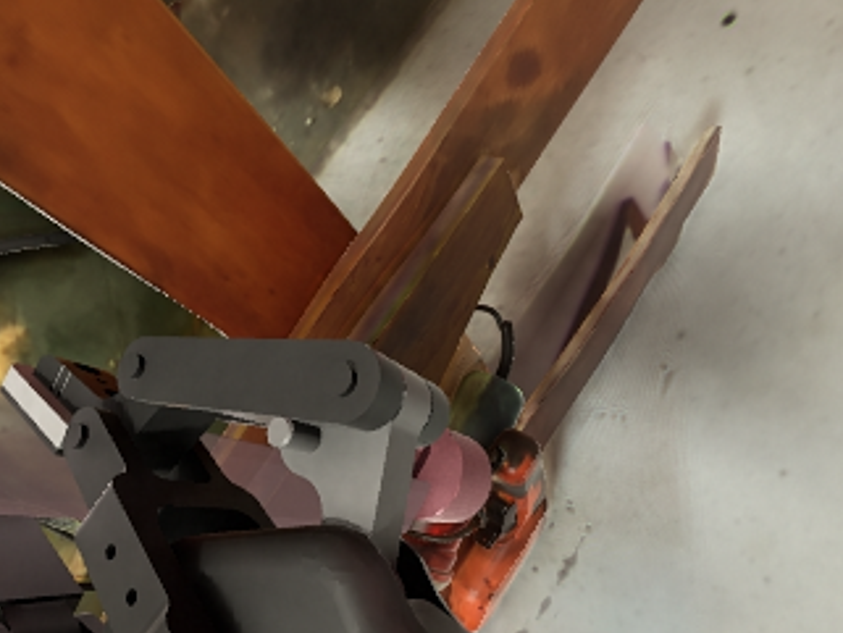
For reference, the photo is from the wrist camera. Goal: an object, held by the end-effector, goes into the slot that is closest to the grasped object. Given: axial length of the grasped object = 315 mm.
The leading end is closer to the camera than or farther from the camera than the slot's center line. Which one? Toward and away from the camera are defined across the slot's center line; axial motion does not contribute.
Closer
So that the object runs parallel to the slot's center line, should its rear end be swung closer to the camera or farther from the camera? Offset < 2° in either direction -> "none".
none
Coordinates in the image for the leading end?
(418, 509)
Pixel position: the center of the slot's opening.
(417, 469)
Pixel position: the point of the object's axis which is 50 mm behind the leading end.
(372, 503)
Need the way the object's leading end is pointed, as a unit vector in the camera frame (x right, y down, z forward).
[0.54, 0.23, 0.81]
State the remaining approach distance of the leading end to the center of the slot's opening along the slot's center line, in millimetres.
Unclear from this far: roughly 0 to 30 mm. A closer look would help.
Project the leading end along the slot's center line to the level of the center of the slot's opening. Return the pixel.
(418, 509)
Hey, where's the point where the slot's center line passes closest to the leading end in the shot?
(416, 469)
